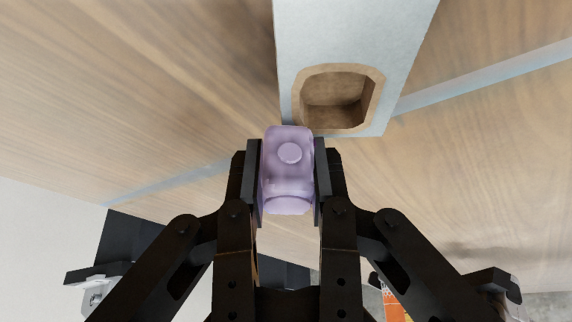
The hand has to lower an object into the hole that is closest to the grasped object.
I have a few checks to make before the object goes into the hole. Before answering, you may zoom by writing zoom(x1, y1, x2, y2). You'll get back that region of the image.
zoom(180, 10, 450, 280)
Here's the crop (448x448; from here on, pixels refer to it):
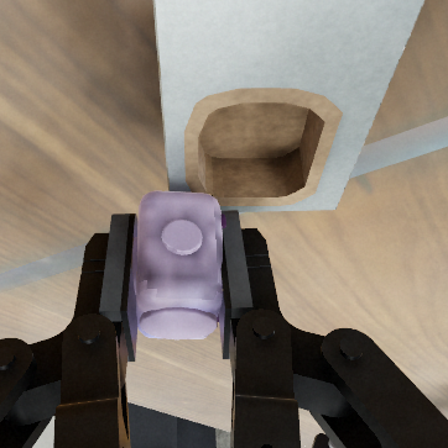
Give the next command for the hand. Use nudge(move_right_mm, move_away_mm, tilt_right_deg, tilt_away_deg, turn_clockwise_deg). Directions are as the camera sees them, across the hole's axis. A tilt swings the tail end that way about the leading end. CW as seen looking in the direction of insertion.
nudge(22.6, -21.8, 0, 2, 0)
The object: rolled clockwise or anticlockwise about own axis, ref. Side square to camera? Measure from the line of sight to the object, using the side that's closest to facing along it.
Clockwise
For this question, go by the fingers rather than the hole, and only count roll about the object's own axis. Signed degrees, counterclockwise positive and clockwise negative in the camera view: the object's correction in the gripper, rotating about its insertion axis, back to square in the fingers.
6°
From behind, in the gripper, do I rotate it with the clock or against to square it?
against
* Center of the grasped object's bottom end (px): [176, 217]
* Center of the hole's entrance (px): [256, 156]
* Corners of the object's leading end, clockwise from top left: [143, 186], [216, 188], [204, 244], [142, 243]
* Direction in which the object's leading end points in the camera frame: [-0.01, -0.87, 0.50]
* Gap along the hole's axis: 4.0 mm
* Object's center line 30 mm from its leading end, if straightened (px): [177, 313]
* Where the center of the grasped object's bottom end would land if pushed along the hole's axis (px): [176, 206]
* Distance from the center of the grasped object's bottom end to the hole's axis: 31.4 mm
